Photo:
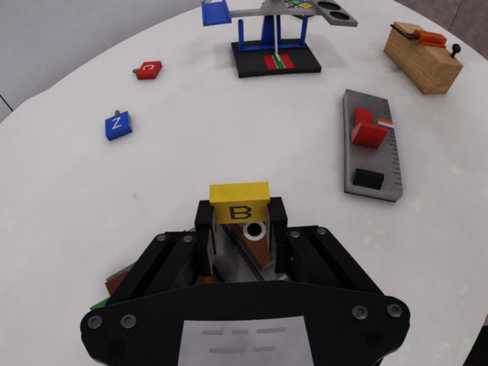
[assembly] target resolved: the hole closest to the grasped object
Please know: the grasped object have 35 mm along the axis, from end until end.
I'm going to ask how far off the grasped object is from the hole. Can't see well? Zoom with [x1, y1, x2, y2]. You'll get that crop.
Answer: [180, 170, 280, 270]
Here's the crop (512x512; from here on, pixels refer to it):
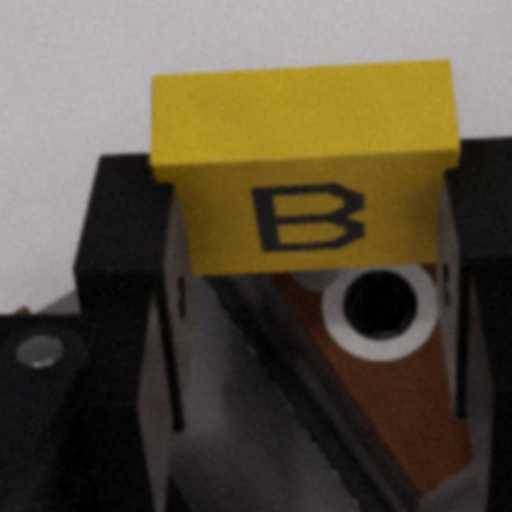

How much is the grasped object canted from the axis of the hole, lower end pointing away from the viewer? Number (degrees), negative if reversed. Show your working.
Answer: If it were straight, the grasped object would be seen about 20° from end-on
It's seen about 23° from end-on
Its back end leans 23 - 20 = 3° away from the viewer, so its lower end points toward the viewer
Answer: -3

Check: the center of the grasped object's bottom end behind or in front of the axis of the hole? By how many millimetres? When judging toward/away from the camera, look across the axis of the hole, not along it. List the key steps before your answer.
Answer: Lower end at (317,272), hole at (380,305)
Gap along the axis ≈ 15.3 mm
Pushed straight in, it lands at (320,315)
Its miss has a component of 9.5 px toward the viewer
Scale that way ≈ 7.91 px/mm
Offset = 9.5 / 7.91 = 1.2 mm
Answer: 1.2 mm in front
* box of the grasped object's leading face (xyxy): [293, 251, 340, 294]
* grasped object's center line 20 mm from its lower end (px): (309,190)
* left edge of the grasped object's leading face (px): (293,273)
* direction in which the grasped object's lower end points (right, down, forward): [0.03, 0.54, 0.84]
